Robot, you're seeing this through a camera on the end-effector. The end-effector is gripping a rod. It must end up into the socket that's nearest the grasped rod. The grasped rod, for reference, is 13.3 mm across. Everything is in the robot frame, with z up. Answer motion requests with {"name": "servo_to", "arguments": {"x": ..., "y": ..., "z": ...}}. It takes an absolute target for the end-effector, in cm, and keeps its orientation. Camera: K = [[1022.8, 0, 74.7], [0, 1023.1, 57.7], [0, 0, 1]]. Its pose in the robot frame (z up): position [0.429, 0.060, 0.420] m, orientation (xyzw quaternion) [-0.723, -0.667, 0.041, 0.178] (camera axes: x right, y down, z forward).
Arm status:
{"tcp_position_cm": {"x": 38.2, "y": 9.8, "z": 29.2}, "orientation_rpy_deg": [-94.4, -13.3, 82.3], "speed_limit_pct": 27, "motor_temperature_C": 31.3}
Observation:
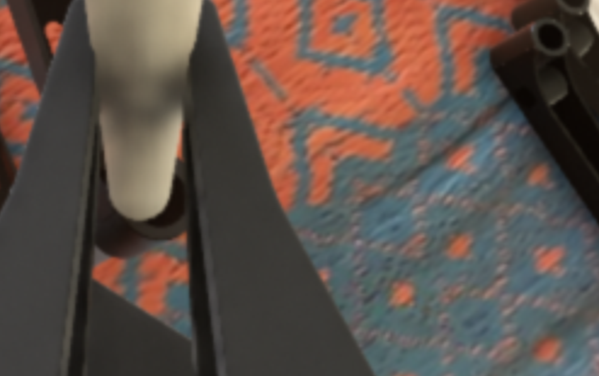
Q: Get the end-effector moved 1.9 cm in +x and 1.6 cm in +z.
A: {"name": "servo_to", "arguments": {"x": 40.1, "y": 9.8, "z": 30.8}}
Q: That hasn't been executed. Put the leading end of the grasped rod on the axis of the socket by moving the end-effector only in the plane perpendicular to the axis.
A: {"name": "servo_to", "arguments": {"x": 38.3, "y": 10.4, "z": 29.2}}
